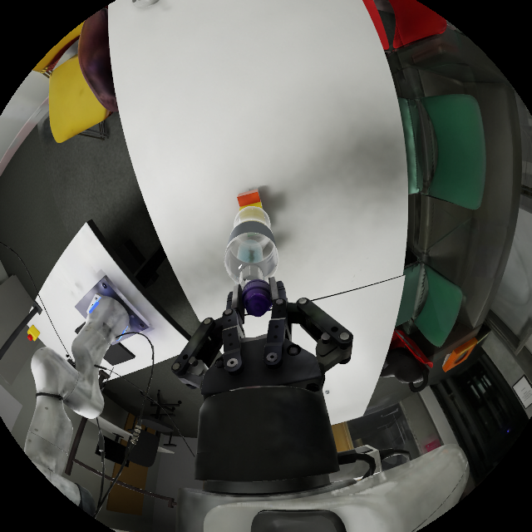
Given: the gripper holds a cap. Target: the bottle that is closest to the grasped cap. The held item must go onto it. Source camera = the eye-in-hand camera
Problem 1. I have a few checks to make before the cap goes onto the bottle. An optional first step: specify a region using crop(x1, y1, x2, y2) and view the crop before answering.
crop(200, 250, 300, 350)
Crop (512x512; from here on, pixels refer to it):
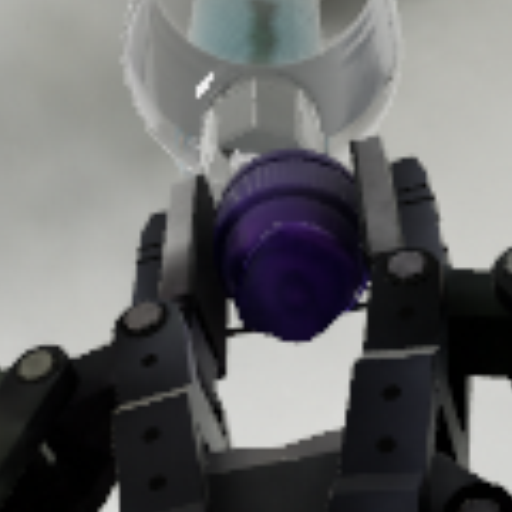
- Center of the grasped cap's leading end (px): [295, 220]
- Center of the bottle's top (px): [261, 178]
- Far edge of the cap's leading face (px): [295, 290]
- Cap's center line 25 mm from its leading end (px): [292, 281]
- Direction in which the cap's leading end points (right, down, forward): [-0.01, -0.32, 0.95]
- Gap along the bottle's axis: 13.1 mm
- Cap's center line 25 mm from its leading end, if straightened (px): [298, 300]
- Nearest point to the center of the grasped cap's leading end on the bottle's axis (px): [261, 214]
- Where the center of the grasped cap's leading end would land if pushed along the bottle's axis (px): [294, 184]
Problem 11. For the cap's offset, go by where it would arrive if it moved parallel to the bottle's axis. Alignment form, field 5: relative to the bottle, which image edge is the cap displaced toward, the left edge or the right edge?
Right edge
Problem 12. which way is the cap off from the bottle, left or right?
right
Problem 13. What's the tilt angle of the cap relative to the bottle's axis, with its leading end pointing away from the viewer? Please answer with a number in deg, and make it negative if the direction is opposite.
9.9
